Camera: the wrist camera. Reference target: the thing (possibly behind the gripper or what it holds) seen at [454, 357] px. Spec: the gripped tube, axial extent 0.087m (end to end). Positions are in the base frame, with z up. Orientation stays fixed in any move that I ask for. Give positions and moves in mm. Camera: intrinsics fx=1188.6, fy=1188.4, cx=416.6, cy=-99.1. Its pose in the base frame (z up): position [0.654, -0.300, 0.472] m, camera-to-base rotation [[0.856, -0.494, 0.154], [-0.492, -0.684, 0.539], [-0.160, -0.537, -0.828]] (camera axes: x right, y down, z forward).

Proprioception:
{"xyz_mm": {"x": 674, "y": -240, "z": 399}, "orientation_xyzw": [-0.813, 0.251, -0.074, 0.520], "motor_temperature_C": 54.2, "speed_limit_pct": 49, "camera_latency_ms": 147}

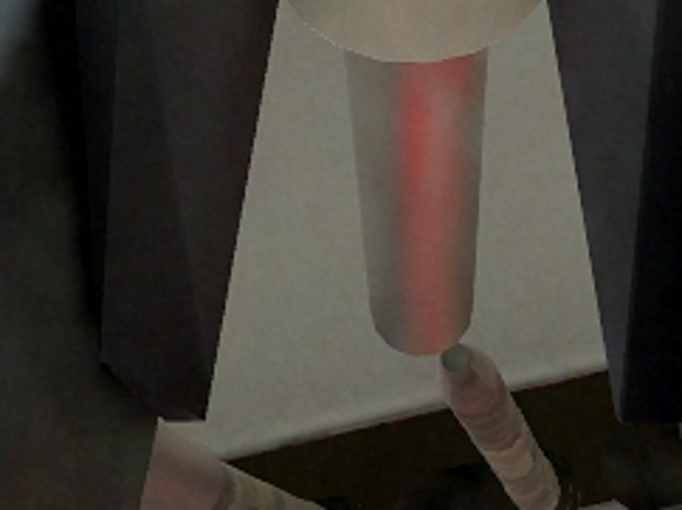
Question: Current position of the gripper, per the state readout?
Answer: {"x": 674, "y": -240, "z": 399}
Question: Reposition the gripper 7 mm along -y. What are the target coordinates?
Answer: {"x": 674, "y": -247, "z": 399}
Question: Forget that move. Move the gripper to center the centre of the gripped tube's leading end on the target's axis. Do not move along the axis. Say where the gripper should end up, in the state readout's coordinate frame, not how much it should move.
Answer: {"x": 674, "y": -240, "z": 399}
